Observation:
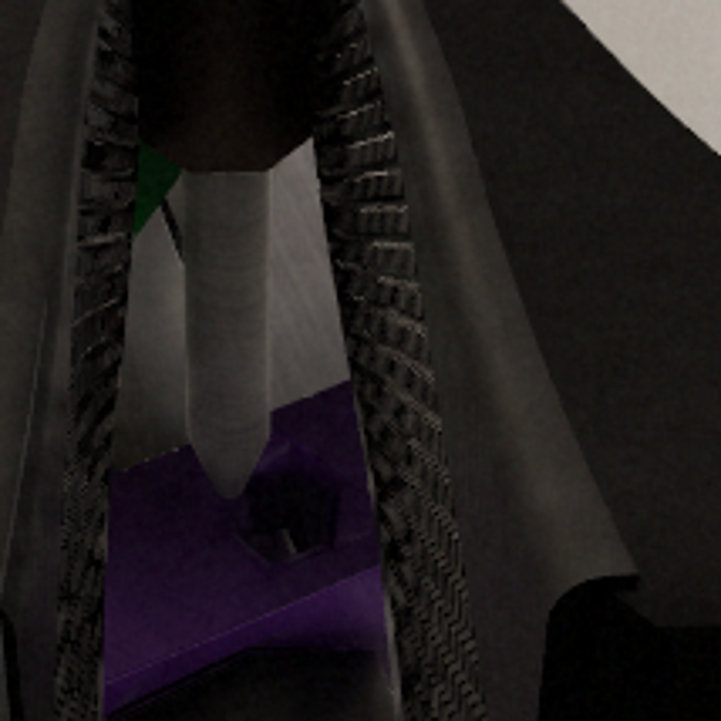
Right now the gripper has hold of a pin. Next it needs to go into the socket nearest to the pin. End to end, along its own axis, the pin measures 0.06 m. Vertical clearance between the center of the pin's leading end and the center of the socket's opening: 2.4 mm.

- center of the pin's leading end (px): (229, 488)
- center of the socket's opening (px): (278, 504)
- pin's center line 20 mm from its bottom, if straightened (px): (189, 340)
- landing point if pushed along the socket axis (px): (233, 504)
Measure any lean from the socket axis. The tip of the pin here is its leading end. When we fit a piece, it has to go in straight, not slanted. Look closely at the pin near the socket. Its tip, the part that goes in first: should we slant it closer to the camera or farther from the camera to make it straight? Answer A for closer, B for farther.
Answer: B
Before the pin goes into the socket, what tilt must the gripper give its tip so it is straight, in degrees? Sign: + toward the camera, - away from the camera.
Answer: -11°
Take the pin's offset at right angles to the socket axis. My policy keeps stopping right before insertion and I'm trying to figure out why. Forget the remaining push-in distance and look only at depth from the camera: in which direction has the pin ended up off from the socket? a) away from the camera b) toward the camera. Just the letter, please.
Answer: a
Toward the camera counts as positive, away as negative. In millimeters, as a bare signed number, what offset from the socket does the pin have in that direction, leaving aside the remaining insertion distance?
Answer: -1.0
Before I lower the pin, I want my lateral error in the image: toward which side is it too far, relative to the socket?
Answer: The left.
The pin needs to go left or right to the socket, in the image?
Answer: Right
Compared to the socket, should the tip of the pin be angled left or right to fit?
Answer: Right.
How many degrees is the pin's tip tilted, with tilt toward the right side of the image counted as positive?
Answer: -10°
